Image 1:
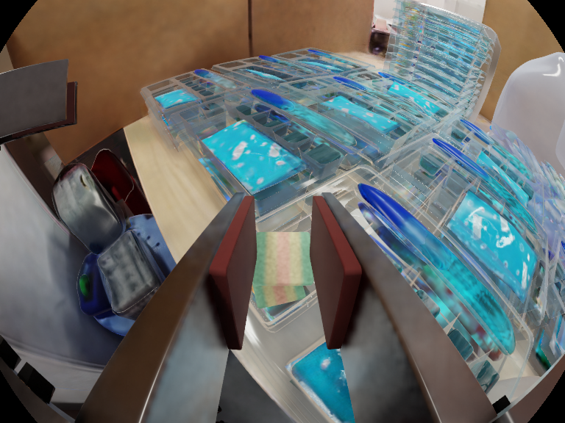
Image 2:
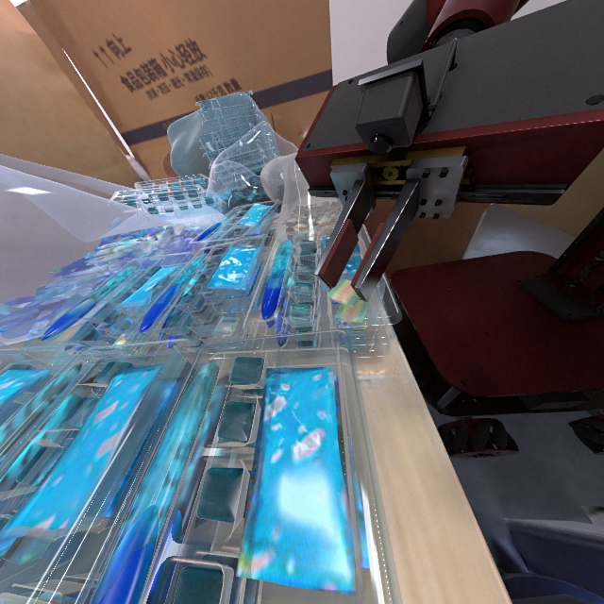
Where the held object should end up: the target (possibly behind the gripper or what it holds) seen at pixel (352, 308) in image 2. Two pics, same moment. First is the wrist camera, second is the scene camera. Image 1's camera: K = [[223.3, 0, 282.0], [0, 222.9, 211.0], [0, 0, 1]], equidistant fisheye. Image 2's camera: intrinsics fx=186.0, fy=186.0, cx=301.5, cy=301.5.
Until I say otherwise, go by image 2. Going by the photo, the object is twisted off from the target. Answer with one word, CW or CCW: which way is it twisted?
CW
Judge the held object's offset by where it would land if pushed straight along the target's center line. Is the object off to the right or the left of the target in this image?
The left
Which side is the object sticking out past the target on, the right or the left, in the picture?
left
